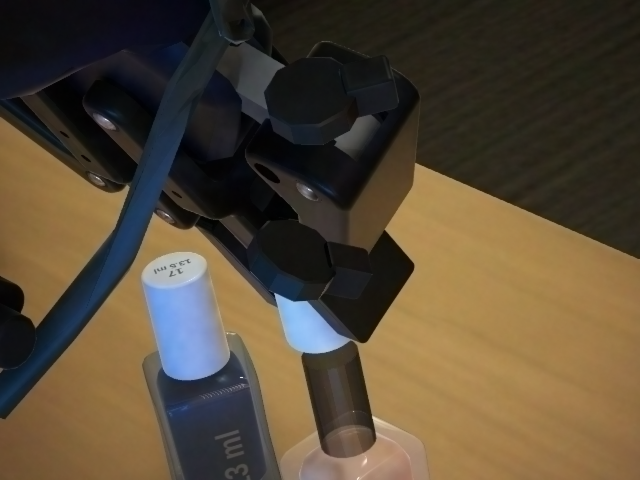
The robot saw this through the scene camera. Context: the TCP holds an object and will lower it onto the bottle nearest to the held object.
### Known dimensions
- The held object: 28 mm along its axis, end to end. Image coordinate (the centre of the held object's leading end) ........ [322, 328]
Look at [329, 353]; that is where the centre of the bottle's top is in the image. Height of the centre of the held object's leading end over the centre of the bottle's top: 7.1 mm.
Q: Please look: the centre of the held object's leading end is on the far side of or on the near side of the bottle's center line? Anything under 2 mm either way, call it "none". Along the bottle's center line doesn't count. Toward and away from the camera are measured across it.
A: none
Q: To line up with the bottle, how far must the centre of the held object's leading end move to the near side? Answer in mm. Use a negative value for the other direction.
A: 0
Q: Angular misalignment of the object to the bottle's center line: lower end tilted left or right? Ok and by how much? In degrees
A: 2 degrees right
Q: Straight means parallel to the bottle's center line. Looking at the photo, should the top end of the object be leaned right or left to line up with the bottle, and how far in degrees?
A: Right, 2°
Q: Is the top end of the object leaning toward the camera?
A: Yes
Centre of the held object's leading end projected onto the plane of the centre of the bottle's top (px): [328, 354]
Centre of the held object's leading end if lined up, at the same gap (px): [323, 327]
